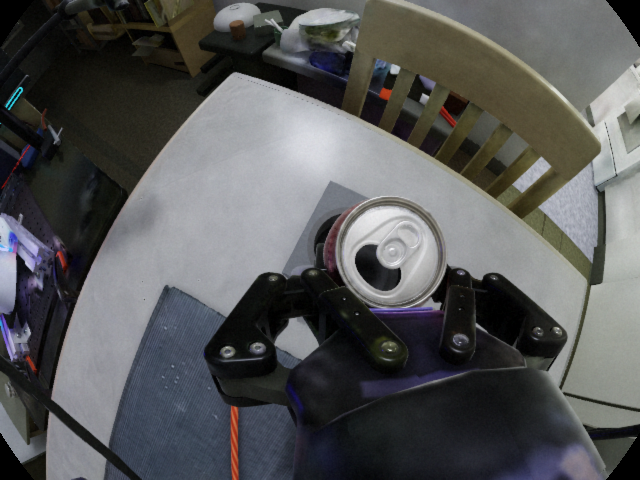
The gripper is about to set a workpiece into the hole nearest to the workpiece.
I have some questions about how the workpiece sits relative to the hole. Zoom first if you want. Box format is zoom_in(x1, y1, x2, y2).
zoom_in(250, 140, 460, 350)
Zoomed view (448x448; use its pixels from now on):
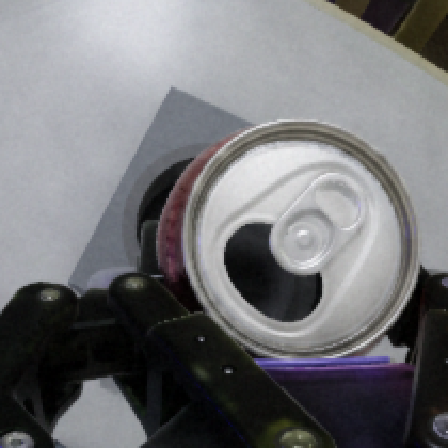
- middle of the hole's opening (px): [212, 227]
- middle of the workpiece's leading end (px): [240, 282]
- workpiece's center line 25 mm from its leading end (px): [248, 277]
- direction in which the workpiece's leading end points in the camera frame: [0.04, 0.20, 0.98]
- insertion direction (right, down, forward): [-0.03, 0.23, 0.97]
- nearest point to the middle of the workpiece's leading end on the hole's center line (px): [213, 226]
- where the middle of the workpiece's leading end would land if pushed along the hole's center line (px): [238, 283]
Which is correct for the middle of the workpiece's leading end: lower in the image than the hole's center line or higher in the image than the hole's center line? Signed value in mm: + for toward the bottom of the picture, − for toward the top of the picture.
25
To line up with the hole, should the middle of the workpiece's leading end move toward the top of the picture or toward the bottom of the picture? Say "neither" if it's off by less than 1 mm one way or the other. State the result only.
up
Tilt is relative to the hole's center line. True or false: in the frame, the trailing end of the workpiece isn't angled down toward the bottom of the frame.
False
